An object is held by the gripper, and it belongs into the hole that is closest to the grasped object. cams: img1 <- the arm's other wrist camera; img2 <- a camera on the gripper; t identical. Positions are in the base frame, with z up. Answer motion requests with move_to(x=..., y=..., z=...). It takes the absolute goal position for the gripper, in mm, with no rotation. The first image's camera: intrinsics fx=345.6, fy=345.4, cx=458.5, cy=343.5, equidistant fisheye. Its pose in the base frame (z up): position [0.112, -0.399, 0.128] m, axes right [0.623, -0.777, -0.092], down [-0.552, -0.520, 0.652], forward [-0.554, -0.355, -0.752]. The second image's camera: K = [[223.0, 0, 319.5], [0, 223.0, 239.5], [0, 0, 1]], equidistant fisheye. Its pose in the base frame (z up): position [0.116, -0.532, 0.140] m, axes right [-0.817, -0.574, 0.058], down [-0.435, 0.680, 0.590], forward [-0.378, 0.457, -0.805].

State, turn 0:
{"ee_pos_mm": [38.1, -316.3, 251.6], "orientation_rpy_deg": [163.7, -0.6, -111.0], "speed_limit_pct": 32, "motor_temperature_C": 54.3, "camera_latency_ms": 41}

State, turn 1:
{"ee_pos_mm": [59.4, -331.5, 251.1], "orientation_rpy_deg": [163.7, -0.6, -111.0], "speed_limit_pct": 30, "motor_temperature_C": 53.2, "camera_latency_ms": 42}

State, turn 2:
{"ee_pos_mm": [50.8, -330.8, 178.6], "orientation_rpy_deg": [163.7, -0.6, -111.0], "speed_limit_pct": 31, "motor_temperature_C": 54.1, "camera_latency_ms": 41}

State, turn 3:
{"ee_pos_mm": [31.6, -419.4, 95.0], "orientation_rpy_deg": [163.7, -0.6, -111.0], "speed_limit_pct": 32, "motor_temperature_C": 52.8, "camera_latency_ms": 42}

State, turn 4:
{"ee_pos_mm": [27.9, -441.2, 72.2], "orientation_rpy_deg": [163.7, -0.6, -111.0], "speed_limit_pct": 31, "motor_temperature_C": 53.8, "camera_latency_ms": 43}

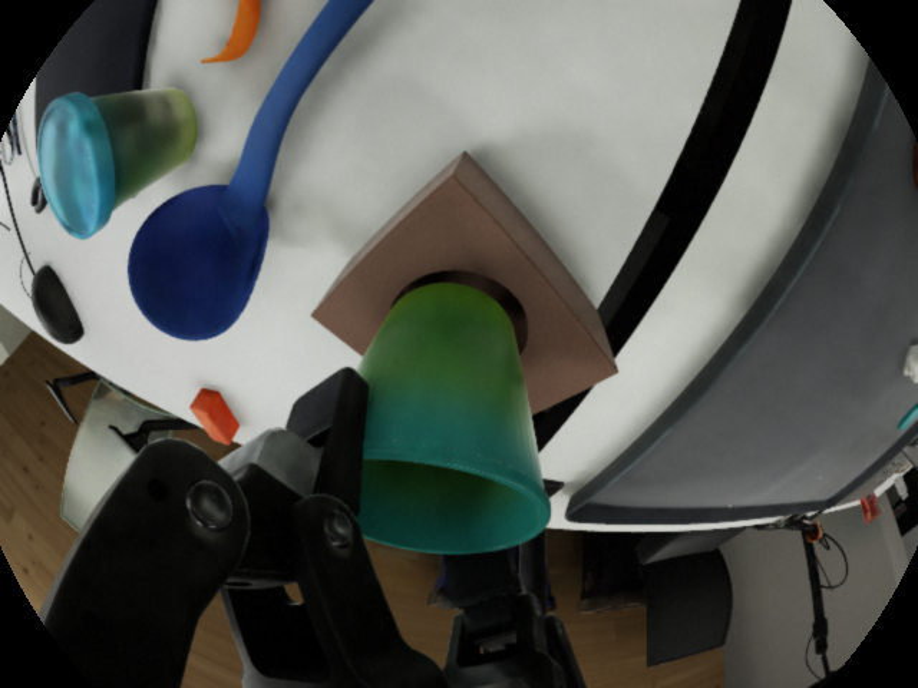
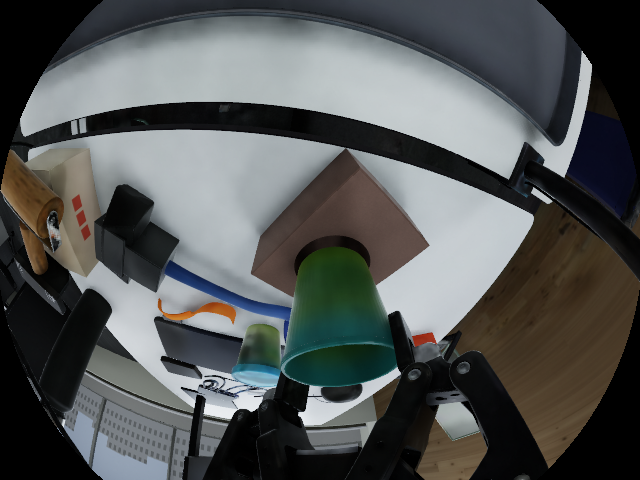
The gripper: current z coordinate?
72.2 mm

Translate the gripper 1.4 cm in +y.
move_to(x=27.9, y=-427.2, z=72.2)

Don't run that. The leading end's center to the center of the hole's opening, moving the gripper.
move_to(x=29.5, y=-443.6, z=69.0)
